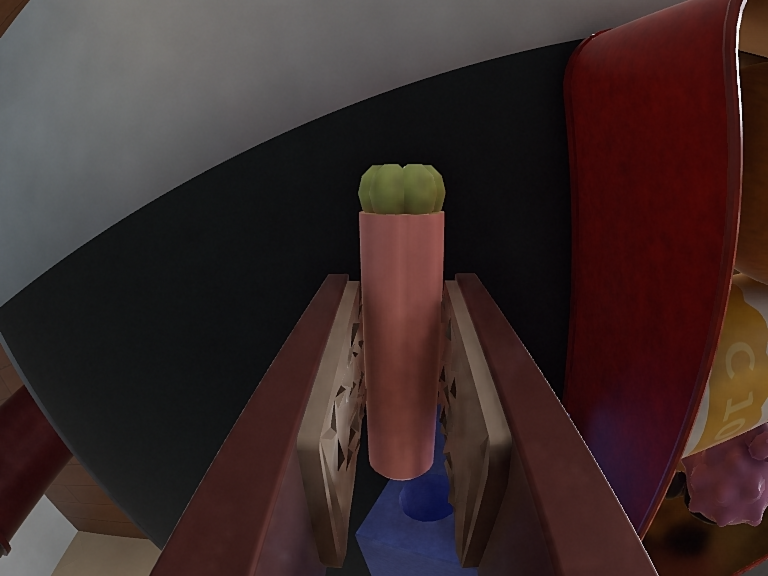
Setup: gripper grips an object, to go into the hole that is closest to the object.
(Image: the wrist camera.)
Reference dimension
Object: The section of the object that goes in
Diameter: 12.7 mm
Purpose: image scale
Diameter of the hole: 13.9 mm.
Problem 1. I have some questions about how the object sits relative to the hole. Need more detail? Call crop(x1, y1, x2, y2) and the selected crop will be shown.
crop(170, 106, 640, 576)
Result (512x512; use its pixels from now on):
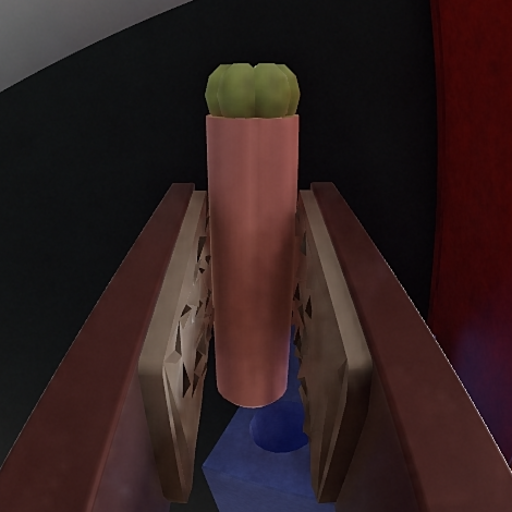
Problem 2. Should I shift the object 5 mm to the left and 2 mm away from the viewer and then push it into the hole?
Not yet. That move goes the wrong way. Tilt the object's back end 8 deg to the left and 6 deg toward the viewer, pivoting on its leading end. Move the object 5 mm to the right and 2 mm away from the viewer. Then guide it straight in.
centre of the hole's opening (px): (283, 425)
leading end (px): (252, 389)
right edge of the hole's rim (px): (316, 419)
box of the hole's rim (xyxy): [249, 401, 317, 452]
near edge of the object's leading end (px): (255, 412)
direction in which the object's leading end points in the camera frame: [0.01, 0.96, 0.26]
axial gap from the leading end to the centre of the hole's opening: 15 mm
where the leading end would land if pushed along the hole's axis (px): (261, 436)
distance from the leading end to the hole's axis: 5 mm
